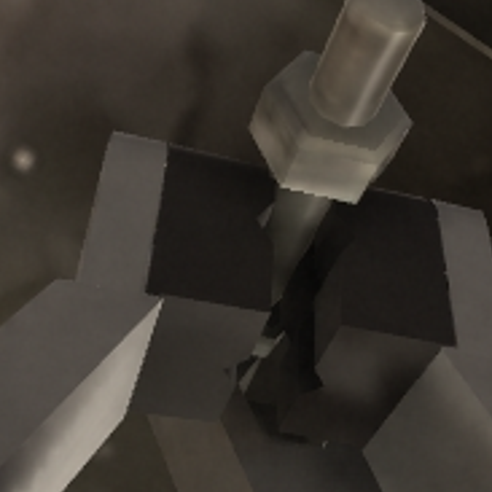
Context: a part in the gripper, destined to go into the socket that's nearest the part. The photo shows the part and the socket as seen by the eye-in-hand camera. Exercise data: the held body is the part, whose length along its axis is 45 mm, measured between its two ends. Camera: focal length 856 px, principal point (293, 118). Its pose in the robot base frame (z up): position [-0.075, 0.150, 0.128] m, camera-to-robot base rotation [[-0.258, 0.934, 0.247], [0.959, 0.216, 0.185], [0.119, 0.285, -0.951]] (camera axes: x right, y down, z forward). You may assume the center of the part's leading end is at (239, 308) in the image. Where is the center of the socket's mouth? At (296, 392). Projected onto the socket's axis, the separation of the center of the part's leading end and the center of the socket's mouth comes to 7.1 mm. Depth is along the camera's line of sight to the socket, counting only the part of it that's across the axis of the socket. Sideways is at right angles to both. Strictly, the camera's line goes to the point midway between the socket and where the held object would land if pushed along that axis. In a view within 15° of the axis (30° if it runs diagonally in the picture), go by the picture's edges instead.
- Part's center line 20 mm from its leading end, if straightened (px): (292, 190)
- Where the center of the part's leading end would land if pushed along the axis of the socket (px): (224, 342)
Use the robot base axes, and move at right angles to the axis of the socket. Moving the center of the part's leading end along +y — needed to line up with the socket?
Yes
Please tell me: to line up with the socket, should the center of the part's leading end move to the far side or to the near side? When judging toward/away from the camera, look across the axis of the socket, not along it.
Near side
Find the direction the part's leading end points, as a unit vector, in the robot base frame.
[0.85, 0.00, -0.52]
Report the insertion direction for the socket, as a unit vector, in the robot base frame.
[0.88, 0.00, -0.47]
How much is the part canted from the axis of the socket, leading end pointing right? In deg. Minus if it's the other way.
-1
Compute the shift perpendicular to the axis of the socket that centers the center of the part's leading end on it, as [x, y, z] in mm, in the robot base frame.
[2.2, 8.6, 4.1]
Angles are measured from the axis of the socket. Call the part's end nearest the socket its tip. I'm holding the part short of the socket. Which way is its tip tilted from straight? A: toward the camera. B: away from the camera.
B
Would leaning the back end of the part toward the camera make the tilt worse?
Yes
